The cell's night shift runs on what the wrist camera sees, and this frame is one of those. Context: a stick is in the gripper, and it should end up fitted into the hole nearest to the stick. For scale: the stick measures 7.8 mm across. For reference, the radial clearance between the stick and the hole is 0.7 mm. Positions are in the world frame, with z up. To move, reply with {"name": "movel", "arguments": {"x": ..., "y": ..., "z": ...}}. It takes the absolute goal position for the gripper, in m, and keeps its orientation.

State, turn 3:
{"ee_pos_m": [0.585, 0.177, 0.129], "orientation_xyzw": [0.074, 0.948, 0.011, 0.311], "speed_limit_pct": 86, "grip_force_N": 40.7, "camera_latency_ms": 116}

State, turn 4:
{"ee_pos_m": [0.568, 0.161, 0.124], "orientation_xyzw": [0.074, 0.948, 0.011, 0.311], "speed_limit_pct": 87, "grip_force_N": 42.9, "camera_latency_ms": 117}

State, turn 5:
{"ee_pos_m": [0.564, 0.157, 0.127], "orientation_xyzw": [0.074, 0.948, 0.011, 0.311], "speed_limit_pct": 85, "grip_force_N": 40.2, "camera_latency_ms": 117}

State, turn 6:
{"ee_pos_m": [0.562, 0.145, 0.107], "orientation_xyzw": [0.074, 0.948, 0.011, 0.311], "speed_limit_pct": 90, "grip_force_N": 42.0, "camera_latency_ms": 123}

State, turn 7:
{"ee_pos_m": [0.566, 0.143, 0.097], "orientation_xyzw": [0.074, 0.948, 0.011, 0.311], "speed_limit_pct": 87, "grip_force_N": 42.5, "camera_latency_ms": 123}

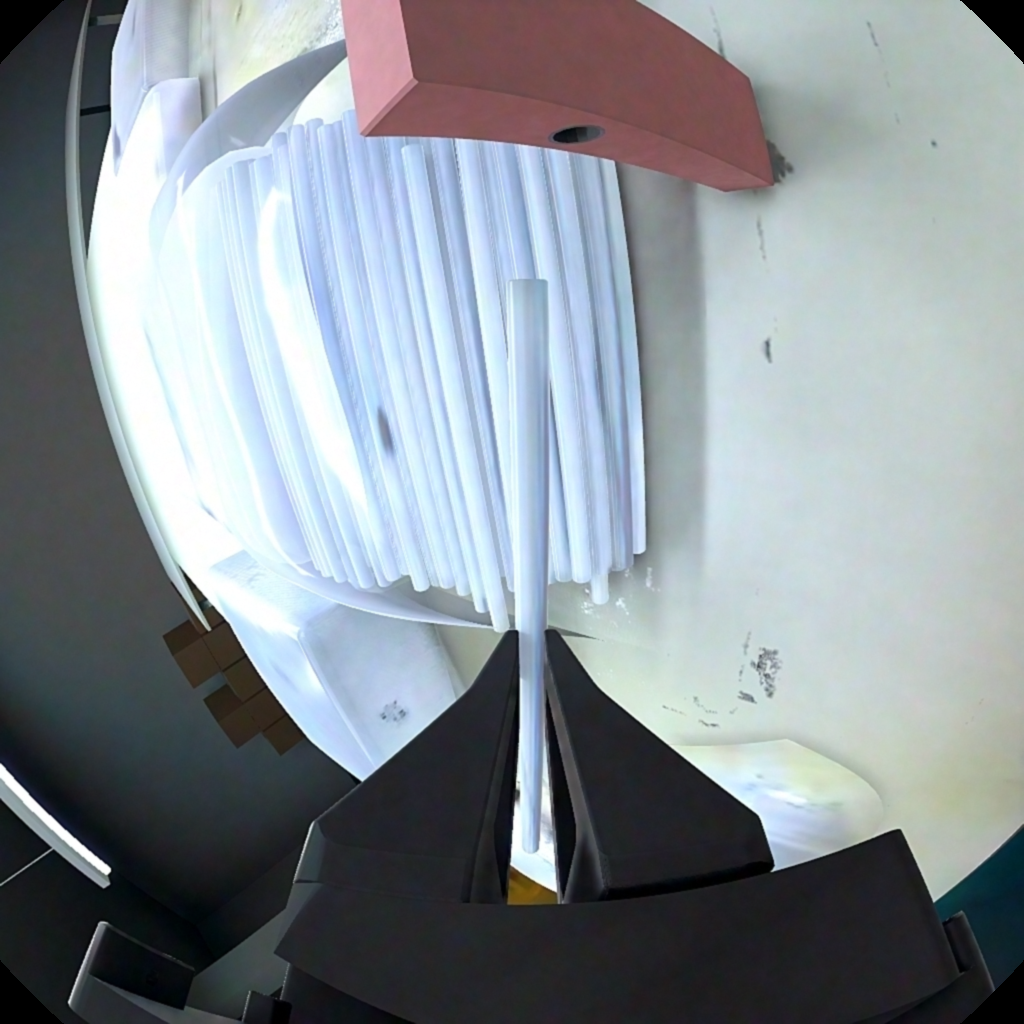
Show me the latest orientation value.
[0.074, 0.948, 0.011, 0.311]
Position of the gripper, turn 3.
[0.585, 0.177, 0.129]
